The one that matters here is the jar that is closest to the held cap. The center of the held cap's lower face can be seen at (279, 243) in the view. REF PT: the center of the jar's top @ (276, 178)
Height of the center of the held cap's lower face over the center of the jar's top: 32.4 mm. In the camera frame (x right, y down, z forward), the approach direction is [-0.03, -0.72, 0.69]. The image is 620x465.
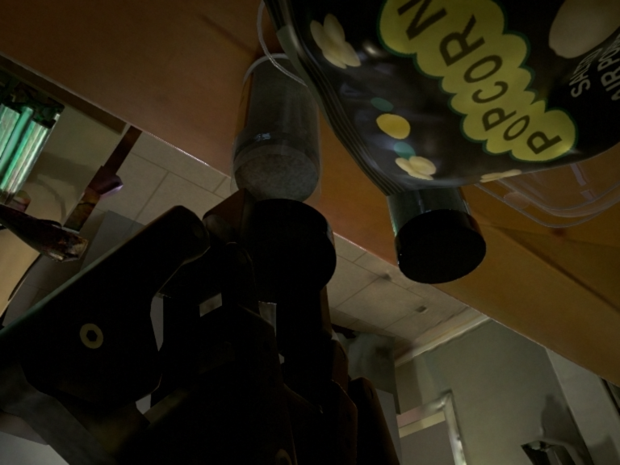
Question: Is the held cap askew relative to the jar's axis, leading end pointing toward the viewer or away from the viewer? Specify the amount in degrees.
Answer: 7.7 deg away

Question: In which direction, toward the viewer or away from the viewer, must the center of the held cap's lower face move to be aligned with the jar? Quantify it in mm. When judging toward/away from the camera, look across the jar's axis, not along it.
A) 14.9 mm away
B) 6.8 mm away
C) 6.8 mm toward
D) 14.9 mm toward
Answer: C

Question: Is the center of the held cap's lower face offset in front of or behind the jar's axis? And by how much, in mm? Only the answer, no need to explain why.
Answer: 6.8 mm behind
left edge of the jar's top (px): (234, 177)
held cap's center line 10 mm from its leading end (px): (279, 260)
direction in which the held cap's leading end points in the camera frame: [-0.05, -0.62, 0.78]
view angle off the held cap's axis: 40.1 deg
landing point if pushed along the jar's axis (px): (280, 190)
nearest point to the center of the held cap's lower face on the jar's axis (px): (274, 231)
